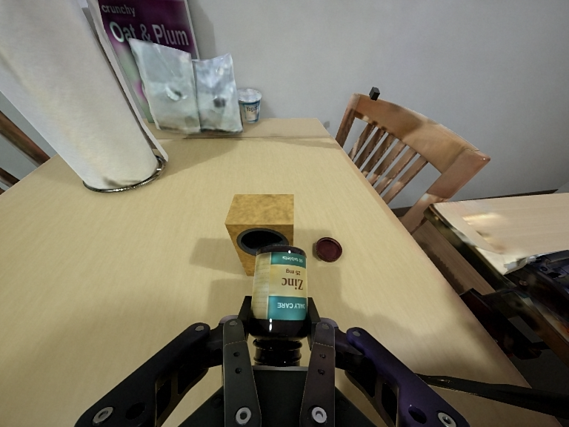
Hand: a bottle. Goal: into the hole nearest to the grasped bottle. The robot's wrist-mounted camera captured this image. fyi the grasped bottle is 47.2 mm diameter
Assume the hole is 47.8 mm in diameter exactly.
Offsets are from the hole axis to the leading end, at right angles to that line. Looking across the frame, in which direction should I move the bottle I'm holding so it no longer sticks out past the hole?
To the left.
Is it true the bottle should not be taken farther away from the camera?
No
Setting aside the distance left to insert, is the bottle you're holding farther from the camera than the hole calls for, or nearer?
Nearer
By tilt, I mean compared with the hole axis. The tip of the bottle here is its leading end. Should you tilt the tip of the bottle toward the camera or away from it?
away
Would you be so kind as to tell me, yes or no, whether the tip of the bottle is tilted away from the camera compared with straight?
No
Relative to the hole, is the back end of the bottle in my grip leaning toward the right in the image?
Yes
